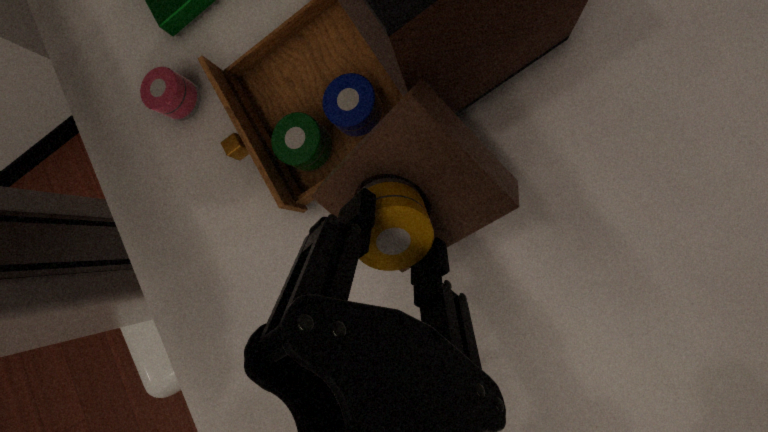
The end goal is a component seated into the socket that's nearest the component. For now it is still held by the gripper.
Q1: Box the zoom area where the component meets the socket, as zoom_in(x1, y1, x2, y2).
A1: zoom_in(310, 110, 450, 250)
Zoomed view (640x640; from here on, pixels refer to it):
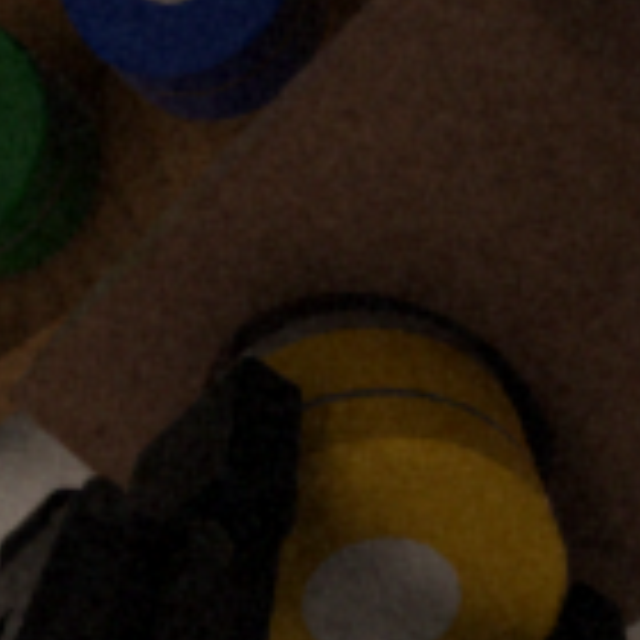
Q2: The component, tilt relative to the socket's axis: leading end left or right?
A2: left
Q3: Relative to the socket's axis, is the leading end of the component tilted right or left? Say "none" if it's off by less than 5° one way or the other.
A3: left
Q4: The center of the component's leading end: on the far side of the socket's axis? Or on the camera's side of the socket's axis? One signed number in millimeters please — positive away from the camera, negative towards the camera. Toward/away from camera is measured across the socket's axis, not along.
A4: -4.1
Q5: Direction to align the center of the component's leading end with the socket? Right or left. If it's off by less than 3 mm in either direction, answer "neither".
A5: neither
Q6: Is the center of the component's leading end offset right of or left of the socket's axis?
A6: left
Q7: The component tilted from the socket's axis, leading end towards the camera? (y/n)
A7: no
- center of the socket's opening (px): [372, 450]
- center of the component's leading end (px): [353, 454]
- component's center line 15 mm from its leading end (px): [368, 531]
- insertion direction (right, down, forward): [0.27, -0.61, 0.75]
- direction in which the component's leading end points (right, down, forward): [-0.10, -0.56, 0.82]
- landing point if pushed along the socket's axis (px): [368, 419]
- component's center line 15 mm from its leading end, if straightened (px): [317, 537]
